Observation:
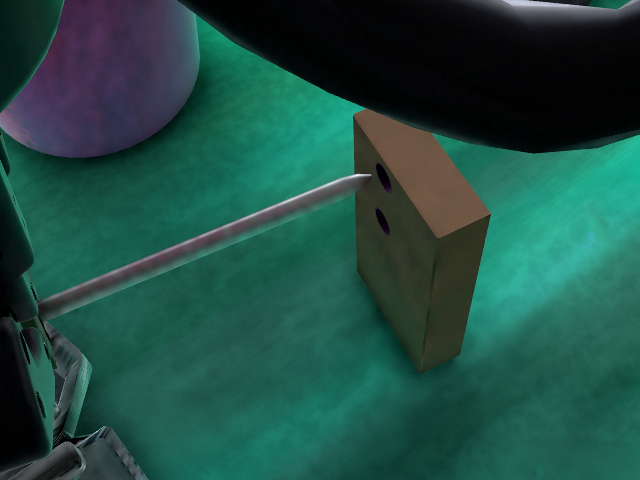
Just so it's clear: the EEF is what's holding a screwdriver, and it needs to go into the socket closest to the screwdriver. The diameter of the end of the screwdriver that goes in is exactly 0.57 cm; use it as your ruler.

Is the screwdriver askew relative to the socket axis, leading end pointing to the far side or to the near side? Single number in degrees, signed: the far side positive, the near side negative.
-7
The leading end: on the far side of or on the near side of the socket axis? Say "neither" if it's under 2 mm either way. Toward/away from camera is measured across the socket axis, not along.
neither
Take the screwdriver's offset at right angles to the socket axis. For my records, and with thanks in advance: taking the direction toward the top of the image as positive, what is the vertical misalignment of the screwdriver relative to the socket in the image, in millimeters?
+1.7 mm
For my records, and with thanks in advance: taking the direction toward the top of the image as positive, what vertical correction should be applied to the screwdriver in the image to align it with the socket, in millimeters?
-1.7 mm
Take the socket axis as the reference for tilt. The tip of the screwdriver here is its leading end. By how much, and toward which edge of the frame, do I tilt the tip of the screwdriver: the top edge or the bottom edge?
2° toward the top edge
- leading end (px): (371, 176)
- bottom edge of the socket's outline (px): (390, 192)
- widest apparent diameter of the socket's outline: 31 px
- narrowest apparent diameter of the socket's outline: 9 px
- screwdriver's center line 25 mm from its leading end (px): (288, 210)
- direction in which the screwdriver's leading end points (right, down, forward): [0.92, -0.38, 0.07]
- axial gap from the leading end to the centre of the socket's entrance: 2.7 mm
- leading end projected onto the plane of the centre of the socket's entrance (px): (380, 172)
